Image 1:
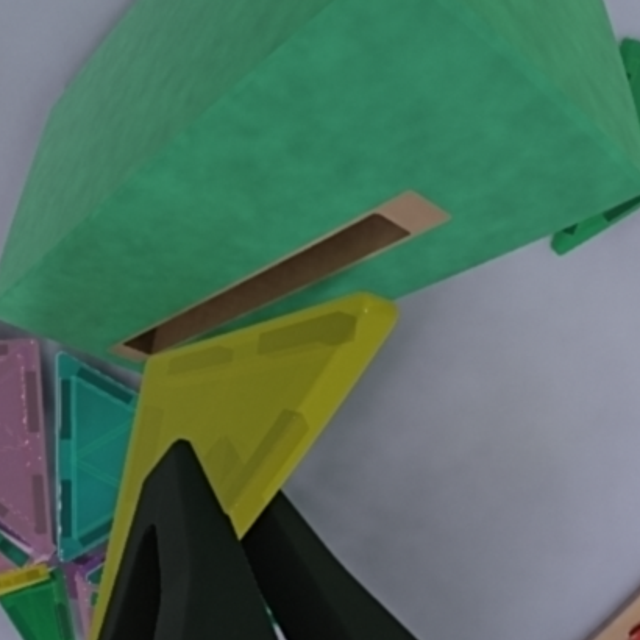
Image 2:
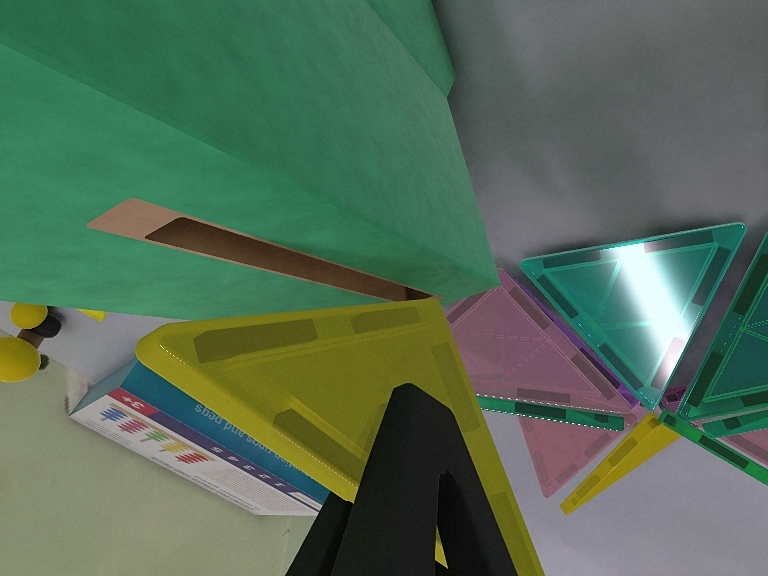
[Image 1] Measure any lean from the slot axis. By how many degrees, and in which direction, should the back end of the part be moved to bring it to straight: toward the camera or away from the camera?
9°, toward the camera
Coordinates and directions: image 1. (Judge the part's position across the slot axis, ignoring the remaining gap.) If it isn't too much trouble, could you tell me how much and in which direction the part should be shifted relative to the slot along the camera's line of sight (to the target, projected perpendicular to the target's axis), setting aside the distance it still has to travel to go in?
2 mm away from the camera
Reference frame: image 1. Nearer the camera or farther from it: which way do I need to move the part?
Farther from it.
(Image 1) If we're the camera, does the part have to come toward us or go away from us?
away from us
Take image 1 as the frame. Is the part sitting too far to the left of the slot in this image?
No
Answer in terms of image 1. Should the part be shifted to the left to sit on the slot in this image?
Yes
